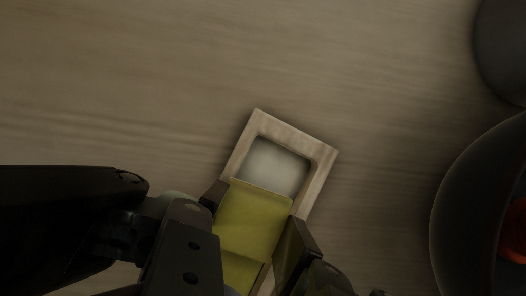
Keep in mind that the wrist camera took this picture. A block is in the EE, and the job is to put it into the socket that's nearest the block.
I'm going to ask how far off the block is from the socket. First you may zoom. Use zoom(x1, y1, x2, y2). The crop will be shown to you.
zoom(70, 16, 350, 296)
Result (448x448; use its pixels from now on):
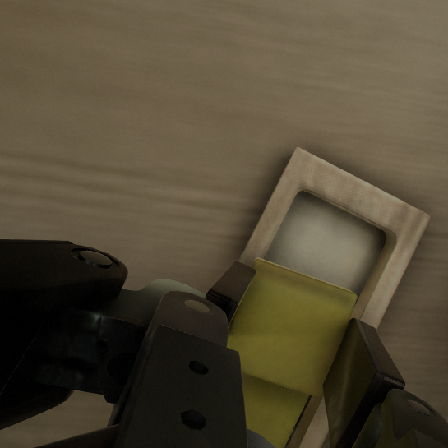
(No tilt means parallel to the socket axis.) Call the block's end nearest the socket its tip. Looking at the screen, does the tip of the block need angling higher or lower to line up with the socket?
Higher
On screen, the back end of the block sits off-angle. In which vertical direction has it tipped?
Up
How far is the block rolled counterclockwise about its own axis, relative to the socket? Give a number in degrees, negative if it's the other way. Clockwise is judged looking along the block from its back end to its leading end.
6.1
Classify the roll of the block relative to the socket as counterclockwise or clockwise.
Counterclockwise
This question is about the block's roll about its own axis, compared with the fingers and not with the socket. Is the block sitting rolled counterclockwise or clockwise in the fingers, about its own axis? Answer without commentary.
Counterclockwise
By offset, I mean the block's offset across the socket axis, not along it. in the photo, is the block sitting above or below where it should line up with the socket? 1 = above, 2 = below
2
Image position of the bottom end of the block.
(287, 321)
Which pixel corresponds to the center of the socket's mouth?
(326, 261)
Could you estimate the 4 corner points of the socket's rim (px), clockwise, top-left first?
(300, 184), (400, 235), (351, 337), (248, 289)
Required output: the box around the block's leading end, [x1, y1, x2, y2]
[219, 256, 351, 386]
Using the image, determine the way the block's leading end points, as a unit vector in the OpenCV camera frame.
[-0.11, 0.06, 0.99]
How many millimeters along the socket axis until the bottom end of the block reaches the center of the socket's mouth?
Unclear when looking along the axis: probably 0 to 14 mm. A side view would help.
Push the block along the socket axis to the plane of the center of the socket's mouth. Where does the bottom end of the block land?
(284, 313)
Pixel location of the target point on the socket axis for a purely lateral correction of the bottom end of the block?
(331, 266)
